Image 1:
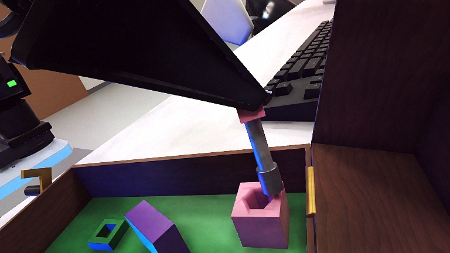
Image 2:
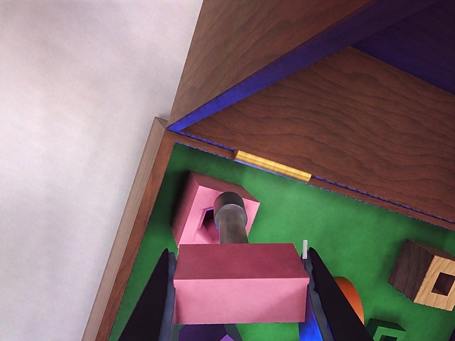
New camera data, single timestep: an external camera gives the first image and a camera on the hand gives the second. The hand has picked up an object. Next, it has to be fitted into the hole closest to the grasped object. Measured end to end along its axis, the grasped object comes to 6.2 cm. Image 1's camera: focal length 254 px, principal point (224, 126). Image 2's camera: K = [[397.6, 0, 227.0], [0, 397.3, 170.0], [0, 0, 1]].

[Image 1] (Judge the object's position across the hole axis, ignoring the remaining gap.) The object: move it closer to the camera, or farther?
Farther
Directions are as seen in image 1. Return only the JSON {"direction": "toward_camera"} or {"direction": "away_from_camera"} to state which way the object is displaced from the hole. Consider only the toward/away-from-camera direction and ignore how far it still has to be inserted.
{"direction": "toward_camera"}
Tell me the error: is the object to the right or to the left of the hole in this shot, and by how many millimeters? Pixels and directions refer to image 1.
To the right, 9 millimeters
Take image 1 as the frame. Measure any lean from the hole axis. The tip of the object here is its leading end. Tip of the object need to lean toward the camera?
No
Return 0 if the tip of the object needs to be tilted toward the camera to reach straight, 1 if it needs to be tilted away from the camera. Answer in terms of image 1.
1
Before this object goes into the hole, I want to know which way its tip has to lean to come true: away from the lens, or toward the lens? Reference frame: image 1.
Away from the lens
